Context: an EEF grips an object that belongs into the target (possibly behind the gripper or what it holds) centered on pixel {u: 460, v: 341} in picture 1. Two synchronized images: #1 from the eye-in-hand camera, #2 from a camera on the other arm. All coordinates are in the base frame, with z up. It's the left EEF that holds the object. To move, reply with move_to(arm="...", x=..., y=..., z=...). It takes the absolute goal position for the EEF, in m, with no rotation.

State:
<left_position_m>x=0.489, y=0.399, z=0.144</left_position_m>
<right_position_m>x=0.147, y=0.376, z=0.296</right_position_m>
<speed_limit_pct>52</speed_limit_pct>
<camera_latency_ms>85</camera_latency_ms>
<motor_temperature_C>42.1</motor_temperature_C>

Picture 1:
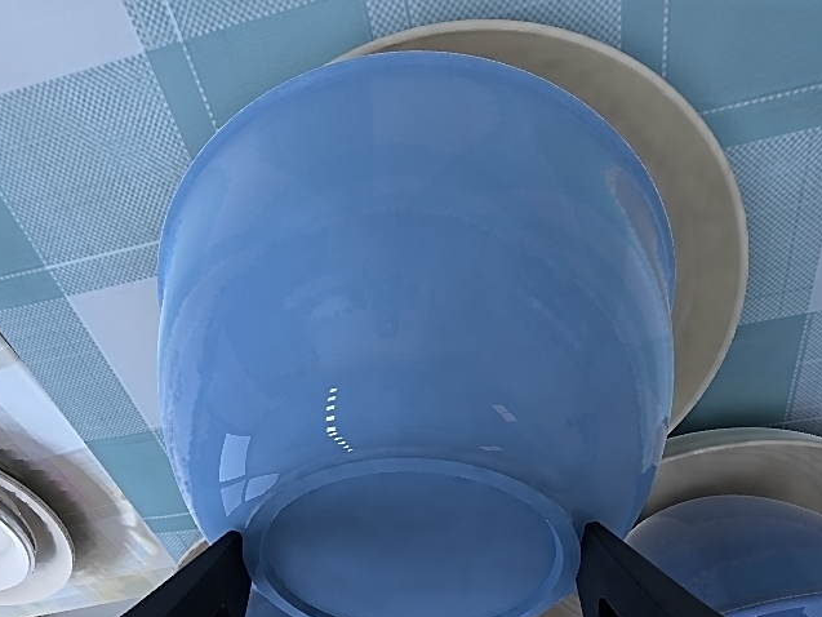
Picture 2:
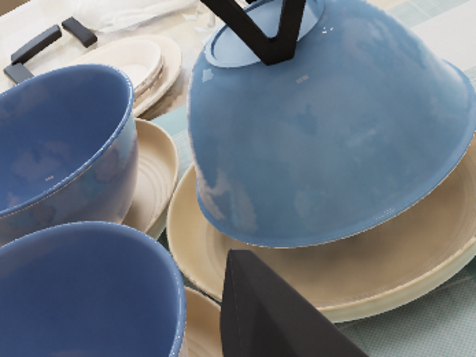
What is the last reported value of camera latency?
85 ms
